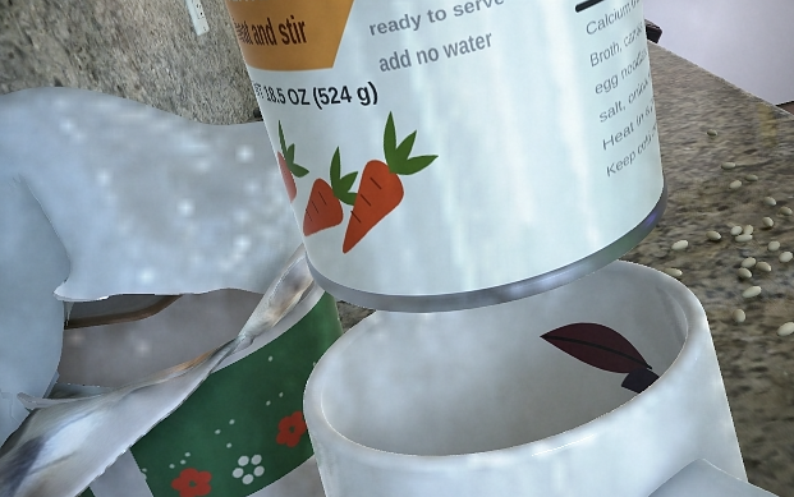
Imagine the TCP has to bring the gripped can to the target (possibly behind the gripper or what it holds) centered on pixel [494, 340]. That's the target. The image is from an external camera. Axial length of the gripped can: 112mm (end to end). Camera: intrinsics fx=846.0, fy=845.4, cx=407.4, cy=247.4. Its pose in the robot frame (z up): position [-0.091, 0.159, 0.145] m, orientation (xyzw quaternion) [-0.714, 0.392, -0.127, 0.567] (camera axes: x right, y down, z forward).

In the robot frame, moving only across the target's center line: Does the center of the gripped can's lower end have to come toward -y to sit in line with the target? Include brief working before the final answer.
Move to the right ≈ -3.9 mm, along [0.69, -0.72, 0.00]
Move away from the viewer ≈ -0.4 mm, along [0.72, 0.69, 0.00]
y: -3.9 × -0.72 + -0.4 × 0.69 = 2.5 mm
Final answer: No
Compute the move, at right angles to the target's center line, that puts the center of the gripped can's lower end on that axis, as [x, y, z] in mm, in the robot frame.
[-3.0, 2.6, 0.0]
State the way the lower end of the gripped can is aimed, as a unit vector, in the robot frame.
[0.05, 0.09, -0.99]
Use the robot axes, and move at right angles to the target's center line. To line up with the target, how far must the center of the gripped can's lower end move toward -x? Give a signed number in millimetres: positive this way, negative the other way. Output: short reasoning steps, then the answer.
Move to the right ≈ -3.9 mm, along [0.69, -0.72, 0.00]
Move away from the viewer ≈ -0.4 mm, along [0.72, 0.69, 0.00]
x: -3.9 × 0.69 + -0.4 × 0.72 = -3.0 mm
Final answer: 3.0
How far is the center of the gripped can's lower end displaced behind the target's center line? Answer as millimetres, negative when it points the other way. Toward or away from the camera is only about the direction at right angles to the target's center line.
0.4
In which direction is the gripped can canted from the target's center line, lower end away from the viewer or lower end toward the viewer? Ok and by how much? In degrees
Away, 6°
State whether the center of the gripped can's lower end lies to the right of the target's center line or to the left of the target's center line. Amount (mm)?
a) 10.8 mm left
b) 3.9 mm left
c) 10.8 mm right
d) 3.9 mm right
d
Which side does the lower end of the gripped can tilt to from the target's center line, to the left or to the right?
Left
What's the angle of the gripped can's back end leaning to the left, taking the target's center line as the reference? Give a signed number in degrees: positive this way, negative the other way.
-2
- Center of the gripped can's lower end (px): (481, 217)
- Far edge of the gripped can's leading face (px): (465, 158)
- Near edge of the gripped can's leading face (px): (506, 303)
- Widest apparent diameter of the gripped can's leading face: 366 px
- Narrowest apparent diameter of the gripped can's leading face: 150 px
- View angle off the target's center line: 63°
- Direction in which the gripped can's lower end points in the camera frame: [0.23, 0.88, 0.42]
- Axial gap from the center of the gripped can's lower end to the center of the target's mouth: 28.3 mm
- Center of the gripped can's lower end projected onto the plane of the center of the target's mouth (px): (511, 335)
